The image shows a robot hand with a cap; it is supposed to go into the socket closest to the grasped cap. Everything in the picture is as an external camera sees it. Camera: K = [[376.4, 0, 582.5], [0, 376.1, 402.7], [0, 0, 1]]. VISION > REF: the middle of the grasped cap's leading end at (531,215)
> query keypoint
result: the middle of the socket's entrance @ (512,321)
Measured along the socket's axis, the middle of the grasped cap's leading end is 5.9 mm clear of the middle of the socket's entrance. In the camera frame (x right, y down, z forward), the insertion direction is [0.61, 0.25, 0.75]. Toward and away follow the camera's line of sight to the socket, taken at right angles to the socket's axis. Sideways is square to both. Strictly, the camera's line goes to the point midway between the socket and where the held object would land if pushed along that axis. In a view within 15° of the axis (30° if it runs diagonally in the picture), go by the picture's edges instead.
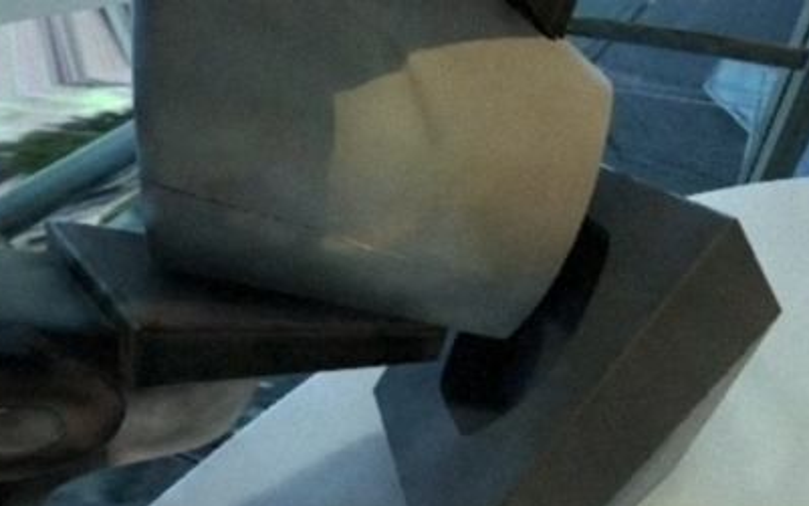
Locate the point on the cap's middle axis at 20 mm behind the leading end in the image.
(419,160)
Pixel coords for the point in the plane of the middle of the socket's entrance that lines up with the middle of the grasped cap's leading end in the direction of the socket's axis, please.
(552,234)
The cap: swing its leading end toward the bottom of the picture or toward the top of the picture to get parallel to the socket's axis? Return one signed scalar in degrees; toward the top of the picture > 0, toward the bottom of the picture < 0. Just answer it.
-13
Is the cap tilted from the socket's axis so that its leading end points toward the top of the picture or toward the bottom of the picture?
up
